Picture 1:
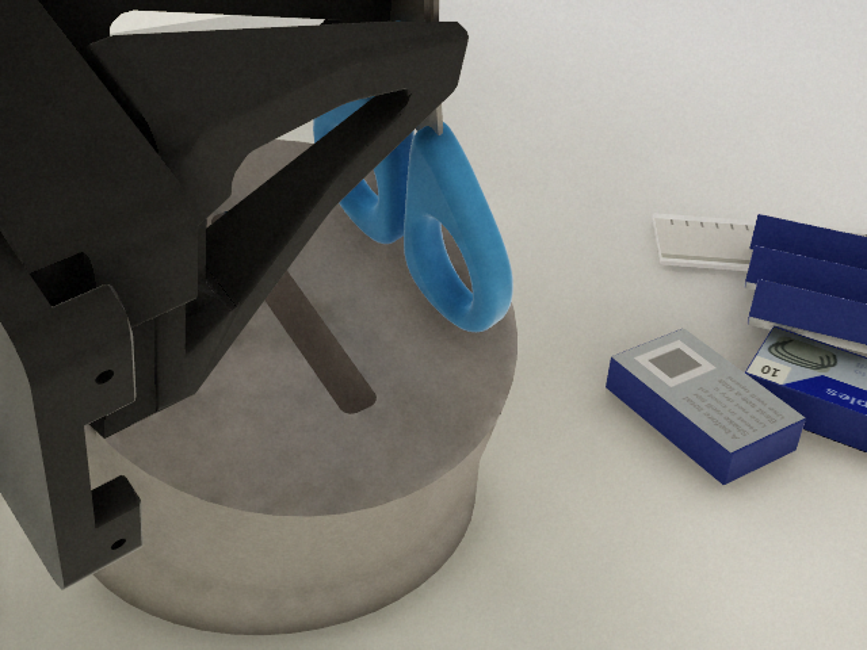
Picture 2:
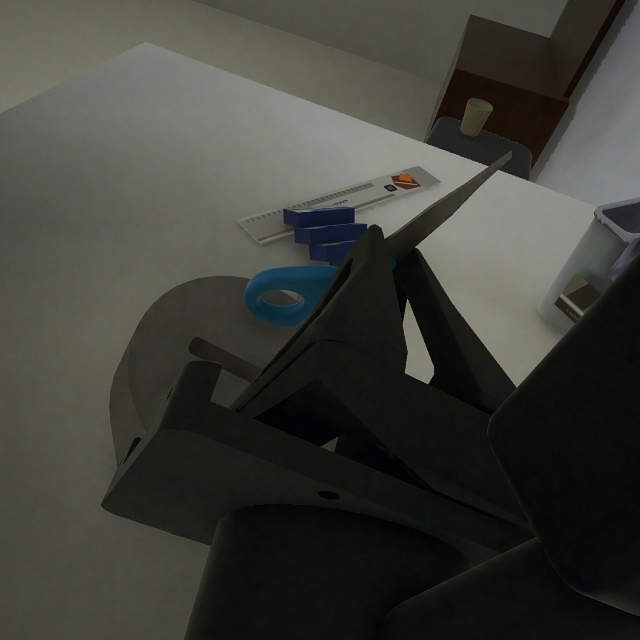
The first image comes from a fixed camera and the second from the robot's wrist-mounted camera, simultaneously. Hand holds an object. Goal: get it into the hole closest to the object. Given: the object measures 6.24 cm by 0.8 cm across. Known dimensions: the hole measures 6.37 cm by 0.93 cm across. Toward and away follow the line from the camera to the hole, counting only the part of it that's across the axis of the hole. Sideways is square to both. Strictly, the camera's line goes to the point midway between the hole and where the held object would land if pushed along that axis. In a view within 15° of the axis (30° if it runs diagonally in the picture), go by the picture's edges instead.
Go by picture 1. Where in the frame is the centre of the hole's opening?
x=291, y=306

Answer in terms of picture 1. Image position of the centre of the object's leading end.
x=408, y=261

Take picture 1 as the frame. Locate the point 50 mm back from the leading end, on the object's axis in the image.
x=412, y=123

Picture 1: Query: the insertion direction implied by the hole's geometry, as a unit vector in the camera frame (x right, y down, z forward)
[-0.20, 0.59, 0.78]

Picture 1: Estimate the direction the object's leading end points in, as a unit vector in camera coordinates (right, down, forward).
[-0.03, 0.51, 0.86]

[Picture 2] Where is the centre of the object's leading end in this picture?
x=295, y=328

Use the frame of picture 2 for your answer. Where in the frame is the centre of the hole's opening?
x=255, y=375

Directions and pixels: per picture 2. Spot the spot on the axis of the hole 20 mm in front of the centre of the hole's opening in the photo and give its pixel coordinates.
x=274, y=354

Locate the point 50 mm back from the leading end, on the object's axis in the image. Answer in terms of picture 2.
x=348, y=285

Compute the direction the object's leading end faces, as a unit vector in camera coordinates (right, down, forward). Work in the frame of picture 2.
[-0.45, 0.35, 0.82]

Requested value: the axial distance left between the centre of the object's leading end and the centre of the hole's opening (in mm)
11.8 mm

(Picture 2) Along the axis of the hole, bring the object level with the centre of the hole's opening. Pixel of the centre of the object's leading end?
x=284, y=340

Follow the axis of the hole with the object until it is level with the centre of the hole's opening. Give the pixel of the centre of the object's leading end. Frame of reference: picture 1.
x=399, y=293

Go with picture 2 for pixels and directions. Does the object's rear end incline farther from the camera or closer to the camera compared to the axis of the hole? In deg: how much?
Closer, 11°

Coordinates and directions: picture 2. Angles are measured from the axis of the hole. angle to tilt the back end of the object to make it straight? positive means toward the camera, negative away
-11°

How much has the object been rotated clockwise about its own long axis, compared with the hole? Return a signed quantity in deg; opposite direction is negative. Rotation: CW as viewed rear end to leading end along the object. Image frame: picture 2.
-6

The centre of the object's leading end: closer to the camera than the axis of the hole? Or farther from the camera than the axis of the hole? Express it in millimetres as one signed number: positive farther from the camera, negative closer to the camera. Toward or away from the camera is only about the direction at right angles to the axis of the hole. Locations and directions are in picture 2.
26.6

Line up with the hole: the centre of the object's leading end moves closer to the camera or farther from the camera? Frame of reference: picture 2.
Closer

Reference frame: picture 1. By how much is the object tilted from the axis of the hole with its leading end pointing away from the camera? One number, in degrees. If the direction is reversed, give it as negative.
8

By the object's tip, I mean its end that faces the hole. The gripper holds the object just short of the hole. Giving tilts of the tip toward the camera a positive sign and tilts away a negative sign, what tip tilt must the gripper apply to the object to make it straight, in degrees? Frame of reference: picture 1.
+8°
